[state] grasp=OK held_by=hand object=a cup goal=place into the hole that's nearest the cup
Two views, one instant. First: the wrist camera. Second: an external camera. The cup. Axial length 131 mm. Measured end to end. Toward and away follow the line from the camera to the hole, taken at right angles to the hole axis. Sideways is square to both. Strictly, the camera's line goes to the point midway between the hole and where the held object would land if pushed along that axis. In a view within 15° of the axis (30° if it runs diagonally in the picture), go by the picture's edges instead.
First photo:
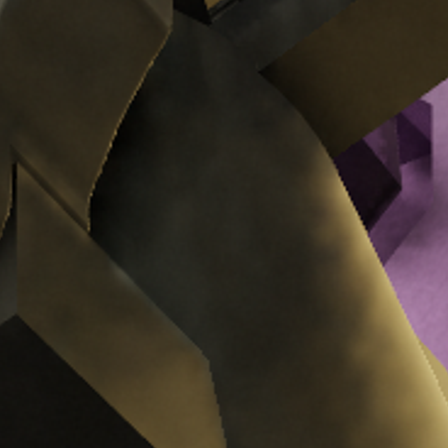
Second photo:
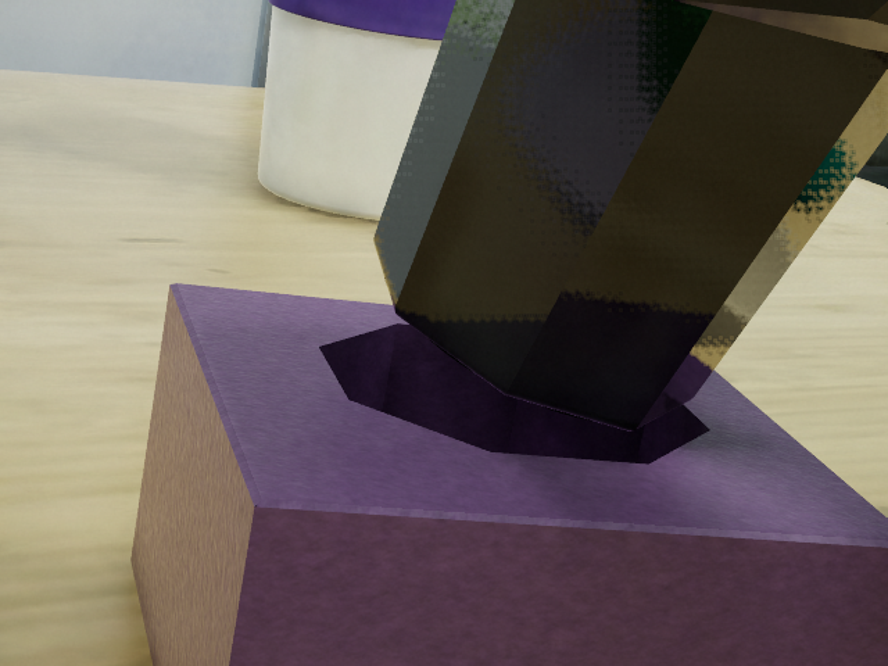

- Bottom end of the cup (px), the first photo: (276, 172)
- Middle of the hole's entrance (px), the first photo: (305, 201)
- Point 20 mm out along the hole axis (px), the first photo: (240, 144)
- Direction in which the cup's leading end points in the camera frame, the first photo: [0.57, 0.48, 0.67]
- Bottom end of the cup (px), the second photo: (529, 326)
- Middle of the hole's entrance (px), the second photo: (512, 388)
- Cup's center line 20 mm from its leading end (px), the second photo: (588, 215)
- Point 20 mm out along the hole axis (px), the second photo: (538, 262)
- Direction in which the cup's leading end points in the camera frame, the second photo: [-0.41, 0.81, 0.41]
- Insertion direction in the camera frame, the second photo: [-0.18, 0.94, 0.28]
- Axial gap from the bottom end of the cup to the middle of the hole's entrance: 1.00 cm
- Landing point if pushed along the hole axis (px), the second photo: (516, 388)
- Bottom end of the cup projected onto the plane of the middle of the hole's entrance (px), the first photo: (308, 200)

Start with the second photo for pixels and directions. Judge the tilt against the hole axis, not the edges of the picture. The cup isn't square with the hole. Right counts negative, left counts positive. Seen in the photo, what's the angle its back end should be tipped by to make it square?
15°

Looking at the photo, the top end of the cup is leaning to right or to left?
right

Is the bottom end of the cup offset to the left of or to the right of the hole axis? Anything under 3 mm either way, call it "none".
none

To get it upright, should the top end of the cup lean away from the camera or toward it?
away

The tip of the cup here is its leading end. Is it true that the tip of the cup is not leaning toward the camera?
Yes
